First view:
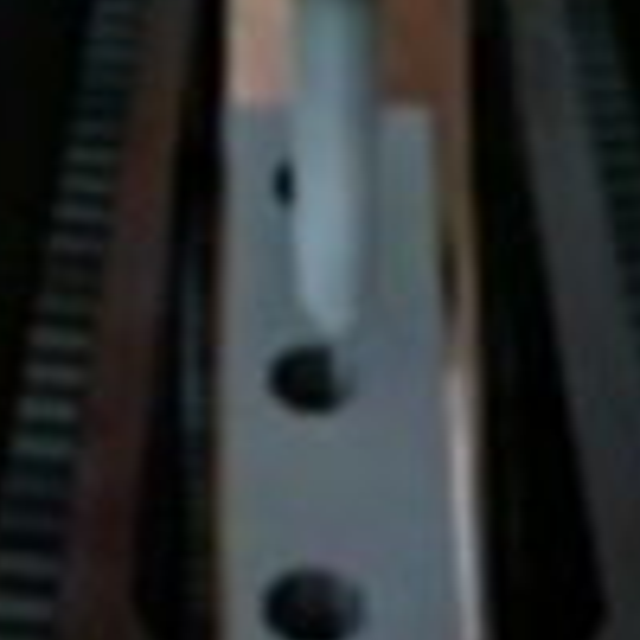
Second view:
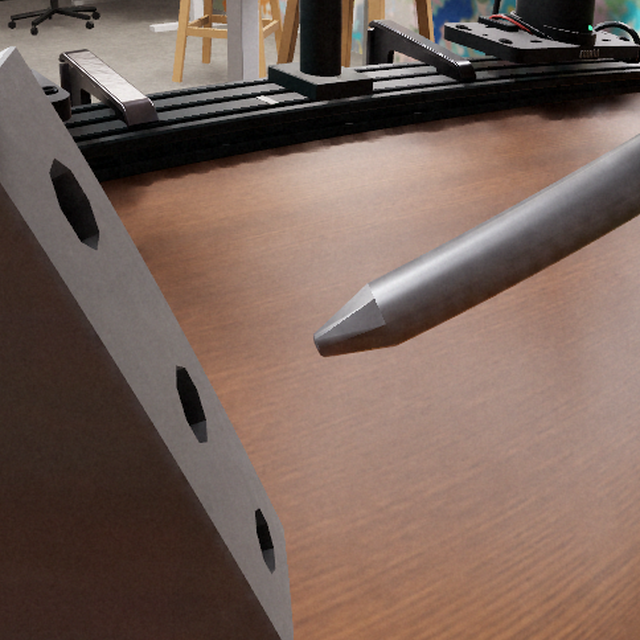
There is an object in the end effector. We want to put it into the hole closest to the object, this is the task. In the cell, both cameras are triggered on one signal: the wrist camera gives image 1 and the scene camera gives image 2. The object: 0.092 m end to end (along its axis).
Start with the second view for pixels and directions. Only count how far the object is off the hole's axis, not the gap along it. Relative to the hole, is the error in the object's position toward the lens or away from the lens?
Toward the lens
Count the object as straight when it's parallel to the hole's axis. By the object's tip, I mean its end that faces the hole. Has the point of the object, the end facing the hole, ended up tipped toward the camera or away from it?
Away from it
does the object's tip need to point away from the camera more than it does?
no
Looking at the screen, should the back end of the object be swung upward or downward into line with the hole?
downward
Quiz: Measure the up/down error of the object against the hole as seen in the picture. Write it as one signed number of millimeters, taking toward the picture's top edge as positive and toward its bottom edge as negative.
+1.2 mm
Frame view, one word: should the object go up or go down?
down
